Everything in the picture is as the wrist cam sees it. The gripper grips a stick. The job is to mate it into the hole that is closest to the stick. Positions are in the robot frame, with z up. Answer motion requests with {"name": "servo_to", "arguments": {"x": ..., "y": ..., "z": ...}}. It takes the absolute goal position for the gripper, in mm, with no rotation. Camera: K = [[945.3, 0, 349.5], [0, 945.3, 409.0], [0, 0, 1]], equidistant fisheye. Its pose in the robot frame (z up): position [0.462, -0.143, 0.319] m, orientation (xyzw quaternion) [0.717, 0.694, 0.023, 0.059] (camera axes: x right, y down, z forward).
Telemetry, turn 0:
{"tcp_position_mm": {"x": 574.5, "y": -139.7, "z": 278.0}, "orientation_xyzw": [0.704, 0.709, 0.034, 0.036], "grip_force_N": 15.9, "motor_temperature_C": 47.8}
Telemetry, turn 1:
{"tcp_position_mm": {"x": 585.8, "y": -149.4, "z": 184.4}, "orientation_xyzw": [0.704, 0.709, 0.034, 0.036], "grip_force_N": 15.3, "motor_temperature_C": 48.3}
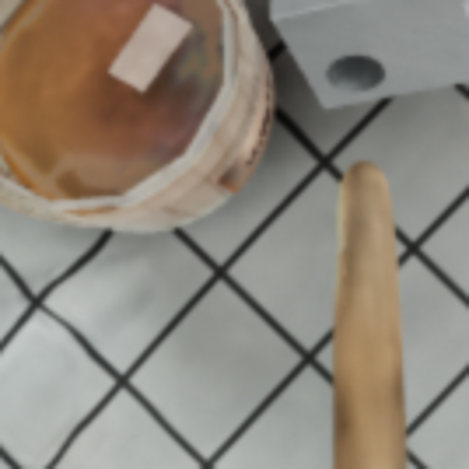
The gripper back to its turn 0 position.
{"name": "servo_to", "arguments": {"x": 574.5, "y": -139.7, "z": 278.0}}
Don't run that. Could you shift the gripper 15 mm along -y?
{"name": "servo_to", "arguments": {"x": 585.8, "y": -164.4, "z": 184.4}}
